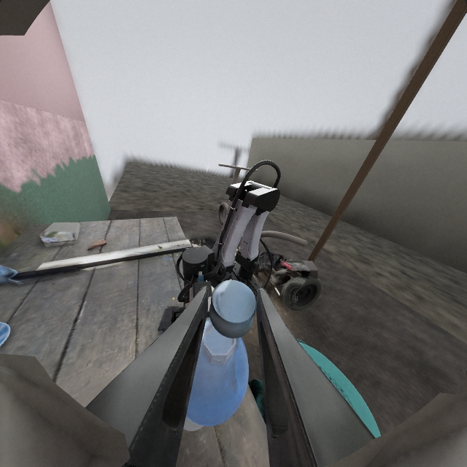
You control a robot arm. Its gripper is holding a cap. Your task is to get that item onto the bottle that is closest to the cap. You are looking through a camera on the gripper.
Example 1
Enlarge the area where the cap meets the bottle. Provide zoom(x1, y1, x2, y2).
zoom(160, 270, 270, 380)
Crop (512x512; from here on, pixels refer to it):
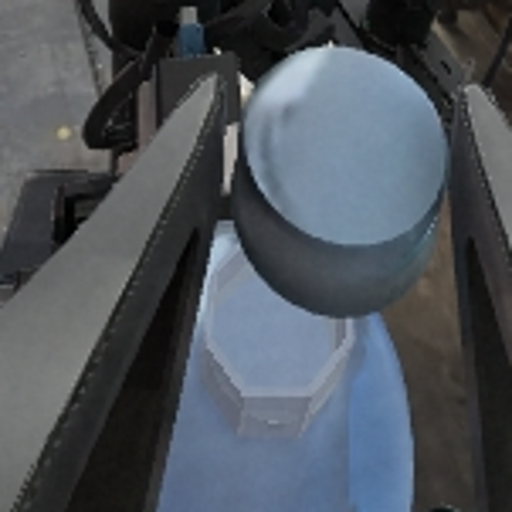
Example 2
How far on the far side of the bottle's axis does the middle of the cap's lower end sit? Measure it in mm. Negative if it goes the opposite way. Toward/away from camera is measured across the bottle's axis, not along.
4
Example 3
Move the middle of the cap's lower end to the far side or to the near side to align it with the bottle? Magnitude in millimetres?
Near side, 4 mm
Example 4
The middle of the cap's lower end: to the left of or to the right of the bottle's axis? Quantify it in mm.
Right, 4 mm
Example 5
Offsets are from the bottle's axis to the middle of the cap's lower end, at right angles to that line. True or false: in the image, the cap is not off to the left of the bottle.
True
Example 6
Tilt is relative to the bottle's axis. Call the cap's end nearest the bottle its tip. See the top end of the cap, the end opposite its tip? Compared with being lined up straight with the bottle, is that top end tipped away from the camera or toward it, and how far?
Toward the camera, 7 degrees.
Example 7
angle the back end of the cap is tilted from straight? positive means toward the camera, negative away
+7°
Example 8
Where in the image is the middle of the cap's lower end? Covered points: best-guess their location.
(334, 194)
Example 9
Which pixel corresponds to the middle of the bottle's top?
(282, 304)
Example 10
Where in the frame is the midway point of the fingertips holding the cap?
(340, 104)
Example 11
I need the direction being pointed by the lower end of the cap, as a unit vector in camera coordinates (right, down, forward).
[-0.15, 0.79, 0.60]
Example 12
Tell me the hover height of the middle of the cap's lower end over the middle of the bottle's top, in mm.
30 mm
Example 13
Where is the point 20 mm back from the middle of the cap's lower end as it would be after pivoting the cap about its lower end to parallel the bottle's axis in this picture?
(356, 117)
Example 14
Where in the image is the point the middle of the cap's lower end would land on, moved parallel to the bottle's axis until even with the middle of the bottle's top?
(308, 285)
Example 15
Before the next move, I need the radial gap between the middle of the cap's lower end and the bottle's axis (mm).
6 mm
